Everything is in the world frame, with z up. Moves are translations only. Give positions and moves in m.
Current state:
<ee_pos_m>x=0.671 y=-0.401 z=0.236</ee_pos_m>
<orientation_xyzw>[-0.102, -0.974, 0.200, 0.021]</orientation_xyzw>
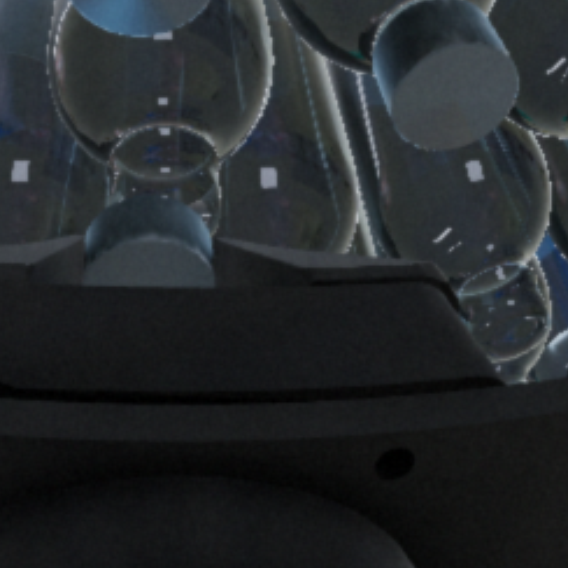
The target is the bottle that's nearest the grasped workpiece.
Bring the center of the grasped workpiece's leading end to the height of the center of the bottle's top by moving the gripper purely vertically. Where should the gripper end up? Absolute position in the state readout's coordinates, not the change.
x=0.671 y=-0.401 z=0.231
